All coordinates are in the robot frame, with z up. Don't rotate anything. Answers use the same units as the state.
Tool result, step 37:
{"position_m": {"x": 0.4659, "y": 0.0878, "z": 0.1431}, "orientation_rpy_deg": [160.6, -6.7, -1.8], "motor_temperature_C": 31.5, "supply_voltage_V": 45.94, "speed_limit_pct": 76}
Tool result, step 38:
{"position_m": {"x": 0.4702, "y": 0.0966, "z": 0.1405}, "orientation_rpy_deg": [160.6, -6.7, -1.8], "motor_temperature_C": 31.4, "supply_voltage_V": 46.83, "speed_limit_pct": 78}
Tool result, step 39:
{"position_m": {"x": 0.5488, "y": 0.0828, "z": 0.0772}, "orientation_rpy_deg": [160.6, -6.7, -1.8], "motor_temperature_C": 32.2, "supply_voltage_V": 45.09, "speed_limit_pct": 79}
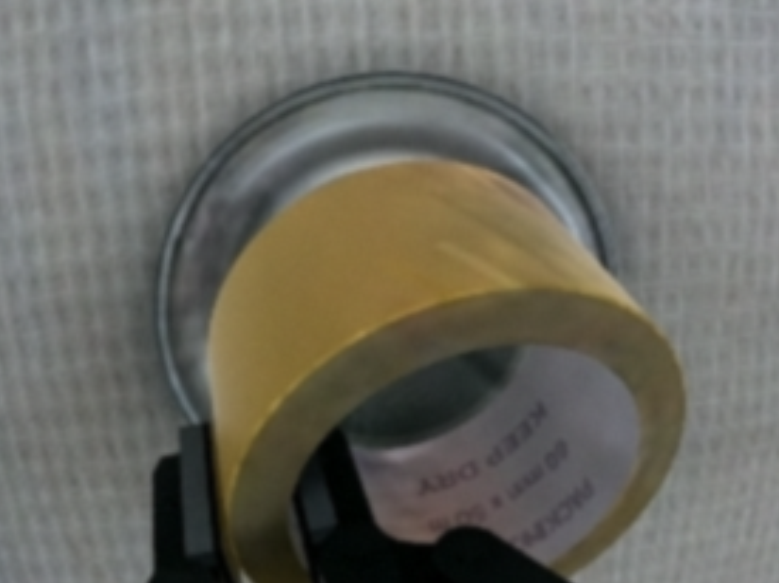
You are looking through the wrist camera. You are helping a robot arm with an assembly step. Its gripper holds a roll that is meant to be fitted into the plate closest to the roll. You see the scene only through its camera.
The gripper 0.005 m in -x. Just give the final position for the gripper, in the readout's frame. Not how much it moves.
{"x": 0.5438, "y": 0.0828, "z": 0.0772}
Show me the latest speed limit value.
79%
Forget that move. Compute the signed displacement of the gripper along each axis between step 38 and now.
{"x": 0.0786, "y": -0.0138, "z": -0.0633}
